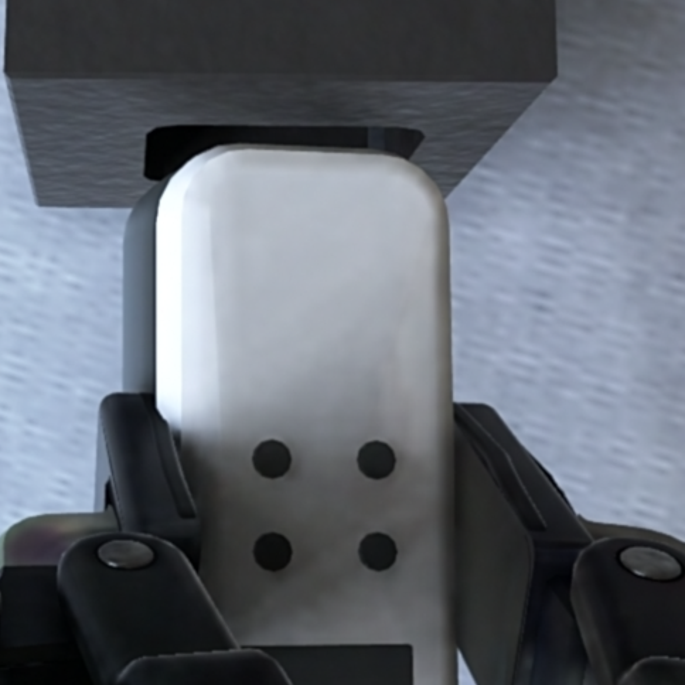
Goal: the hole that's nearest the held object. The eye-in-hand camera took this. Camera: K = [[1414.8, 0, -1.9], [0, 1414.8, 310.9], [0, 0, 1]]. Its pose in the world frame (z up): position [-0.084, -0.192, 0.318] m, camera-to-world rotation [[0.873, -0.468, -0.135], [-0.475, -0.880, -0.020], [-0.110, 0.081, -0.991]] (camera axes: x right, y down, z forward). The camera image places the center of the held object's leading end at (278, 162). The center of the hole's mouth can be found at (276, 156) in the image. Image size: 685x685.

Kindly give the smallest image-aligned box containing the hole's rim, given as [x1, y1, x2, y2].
[142, 124, 432, 185]

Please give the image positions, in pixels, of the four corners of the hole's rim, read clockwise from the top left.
(146, 124), (432, 127), (390, 185), (142, 182)

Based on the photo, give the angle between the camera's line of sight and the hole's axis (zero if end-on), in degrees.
74.0°

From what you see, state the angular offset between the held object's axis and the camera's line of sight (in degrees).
78.8°

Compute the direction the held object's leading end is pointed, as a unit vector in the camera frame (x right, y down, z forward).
[0.01, -1.00, 0.09]

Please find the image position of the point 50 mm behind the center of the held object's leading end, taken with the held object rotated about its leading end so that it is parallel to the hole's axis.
(276, 579)

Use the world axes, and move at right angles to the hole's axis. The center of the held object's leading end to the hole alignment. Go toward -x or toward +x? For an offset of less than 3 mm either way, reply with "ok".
ok

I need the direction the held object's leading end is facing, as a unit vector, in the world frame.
[0.46, 0.87, -0.17]

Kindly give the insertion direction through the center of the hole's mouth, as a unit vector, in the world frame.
[0.47, 0.85, -0.25]

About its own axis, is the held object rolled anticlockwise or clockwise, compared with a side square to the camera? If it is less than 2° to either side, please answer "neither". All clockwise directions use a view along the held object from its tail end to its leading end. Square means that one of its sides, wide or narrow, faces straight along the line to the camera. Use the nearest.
Clockwise

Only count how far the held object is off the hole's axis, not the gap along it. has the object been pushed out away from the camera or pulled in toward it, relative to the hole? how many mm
pulled in toward the camera, 16.3 mm

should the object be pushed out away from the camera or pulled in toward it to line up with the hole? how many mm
pushed out away from the camera, 16.3 mm

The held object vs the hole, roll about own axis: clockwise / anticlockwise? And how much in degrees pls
Clockwise, 13.2°

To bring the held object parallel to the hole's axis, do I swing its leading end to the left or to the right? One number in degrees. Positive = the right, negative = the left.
0.8

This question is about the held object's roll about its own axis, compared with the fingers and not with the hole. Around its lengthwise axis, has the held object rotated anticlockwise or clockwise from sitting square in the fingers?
Clockwise

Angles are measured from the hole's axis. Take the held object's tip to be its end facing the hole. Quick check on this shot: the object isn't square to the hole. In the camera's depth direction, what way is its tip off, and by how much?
Toward the camera, 4.6°

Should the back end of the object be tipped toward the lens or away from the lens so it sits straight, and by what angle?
Toward the lens, 4.6°
